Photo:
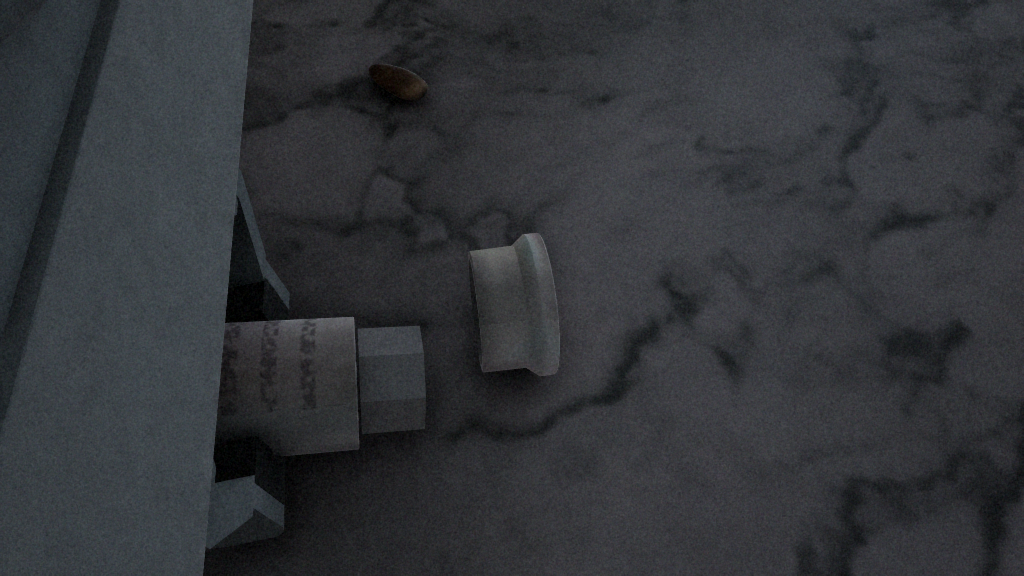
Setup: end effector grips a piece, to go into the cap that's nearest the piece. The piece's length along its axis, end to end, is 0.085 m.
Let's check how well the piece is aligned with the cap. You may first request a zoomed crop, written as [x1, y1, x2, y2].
[190, 160, 550, 520]
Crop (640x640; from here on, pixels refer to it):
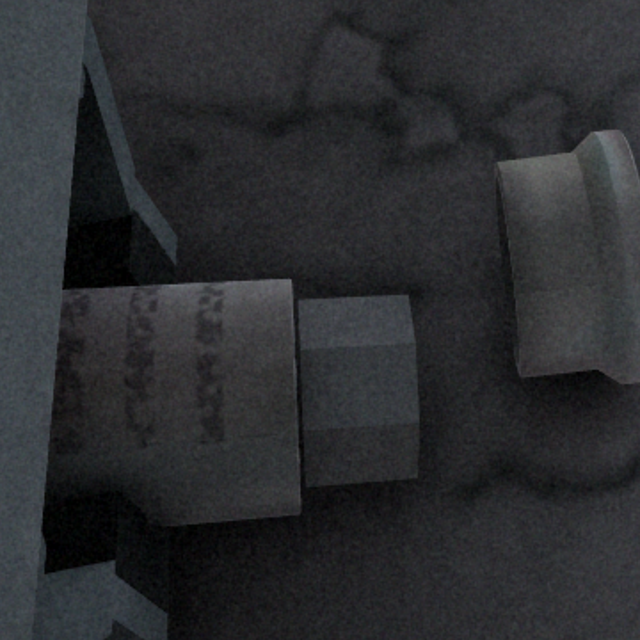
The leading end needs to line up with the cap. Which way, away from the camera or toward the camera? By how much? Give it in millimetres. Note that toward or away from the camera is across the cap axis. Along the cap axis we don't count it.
Unclear from this view: probably between 3.0 mm toward and 13.0 mm away. I'd look again from closer, or from another side.
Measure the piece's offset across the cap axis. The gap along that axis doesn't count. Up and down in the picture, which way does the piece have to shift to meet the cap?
Up
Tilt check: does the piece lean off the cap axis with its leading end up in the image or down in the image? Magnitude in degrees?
Down, 4°
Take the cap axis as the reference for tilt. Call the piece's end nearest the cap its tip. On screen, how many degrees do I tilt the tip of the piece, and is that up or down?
4°, up
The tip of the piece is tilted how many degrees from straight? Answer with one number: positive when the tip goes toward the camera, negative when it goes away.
-7°
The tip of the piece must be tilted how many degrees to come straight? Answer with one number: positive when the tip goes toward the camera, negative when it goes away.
+7°
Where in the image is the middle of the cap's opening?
(507, 269)
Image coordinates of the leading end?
(410, 386)
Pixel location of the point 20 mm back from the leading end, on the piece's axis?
(245, 398)
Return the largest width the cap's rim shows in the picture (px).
191 px
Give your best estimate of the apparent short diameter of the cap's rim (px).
10 px
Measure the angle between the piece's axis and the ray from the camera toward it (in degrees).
85°
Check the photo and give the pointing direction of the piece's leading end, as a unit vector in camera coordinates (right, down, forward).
[0.97, -0.04, 0.22]
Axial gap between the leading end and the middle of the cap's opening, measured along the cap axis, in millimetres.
14.1 mm
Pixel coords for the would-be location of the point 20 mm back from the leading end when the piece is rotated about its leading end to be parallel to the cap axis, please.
(248, 407)
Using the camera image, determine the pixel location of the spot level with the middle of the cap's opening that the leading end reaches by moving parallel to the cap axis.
(522, 372)
